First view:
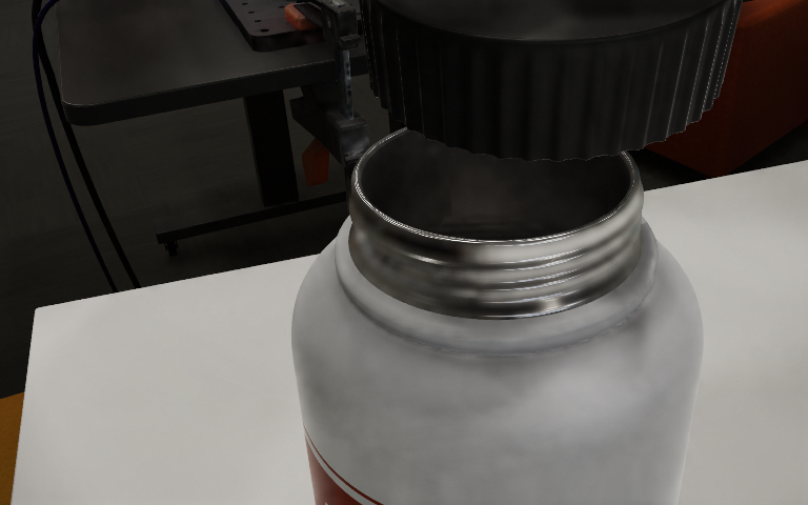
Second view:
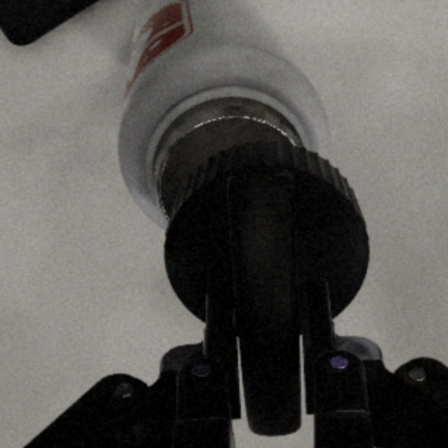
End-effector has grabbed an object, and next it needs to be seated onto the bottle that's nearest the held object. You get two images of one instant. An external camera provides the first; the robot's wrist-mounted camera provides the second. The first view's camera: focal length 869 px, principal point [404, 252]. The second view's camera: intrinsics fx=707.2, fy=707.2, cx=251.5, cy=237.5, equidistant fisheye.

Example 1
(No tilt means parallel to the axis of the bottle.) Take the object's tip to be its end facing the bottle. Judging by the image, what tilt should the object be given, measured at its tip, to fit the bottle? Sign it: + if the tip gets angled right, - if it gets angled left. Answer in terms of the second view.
-7°
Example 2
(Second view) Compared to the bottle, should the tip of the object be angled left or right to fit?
Left.
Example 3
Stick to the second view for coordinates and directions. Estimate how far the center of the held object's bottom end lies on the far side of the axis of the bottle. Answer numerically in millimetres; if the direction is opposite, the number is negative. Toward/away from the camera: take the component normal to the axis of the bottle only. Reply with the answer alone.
10
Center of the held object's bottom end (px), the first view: [541, 66]
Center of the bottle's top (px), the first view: [493, 167]
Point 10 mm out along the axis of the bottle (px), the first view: [494, 122]
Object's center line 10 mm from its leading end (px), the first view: [543, 18]
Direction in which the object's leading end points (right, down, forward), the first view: [0.06, 0.77, 0.64]
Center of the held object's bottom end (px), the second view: [266, 227]
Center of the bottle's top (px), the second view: [233, 187]
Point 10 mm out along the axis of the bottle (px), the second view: [236, 199]
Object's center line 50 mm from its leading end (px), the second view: [268, 310]
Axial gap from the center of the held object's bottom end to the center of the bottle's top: 18 mm
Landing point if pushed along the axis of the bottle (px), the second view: [259, 204]
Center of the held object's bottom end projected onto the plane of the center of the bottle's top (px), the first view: [538, 148]
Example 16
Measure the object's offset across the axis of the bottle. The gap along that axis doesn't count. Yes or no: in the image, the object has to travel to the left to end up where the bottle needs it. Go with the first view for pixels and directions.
Yes
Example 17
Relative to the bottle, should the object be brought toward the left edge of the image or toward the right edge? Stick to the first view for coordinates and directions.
It should be brought toward the left edge.
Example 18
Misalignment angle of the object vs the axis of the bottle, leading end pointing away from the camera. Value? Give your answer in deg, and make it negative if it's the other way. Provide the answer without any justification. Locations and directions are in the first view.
7
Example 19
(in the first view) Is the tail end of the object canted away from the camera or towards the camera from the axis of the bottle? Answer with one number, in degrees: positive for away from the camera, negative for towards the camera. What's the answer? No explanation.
-7
